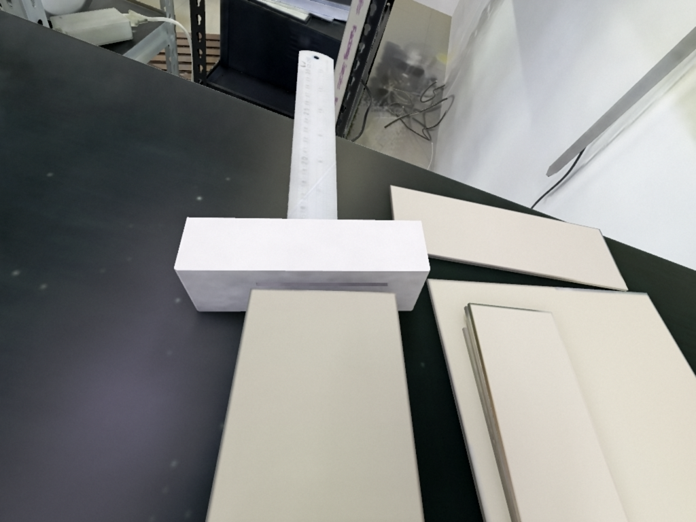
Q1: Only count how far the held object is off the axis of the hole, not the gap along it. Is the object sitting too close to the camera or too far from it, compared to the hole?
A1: Too close
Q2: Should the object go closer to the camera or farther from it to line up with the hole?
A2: Farther
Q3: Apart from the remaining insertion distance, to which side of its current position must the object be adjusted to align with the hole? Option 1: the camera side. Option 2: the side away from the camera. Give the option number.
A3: 2
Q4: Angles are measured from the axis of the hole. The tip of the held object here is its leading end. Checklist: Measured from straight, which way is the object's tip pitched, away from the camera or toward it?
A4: The tip is pitched 8° away from the camera.
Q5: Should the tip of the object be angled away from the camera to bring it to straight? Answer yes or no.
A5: no
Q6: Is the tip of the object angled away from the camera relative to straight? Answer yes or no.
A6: yes
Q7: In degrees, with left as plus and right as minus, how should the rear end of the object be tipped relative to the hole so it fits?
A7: -2°
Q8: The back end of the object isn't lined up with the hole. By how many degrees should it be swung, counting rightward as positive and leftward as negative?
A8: +2°
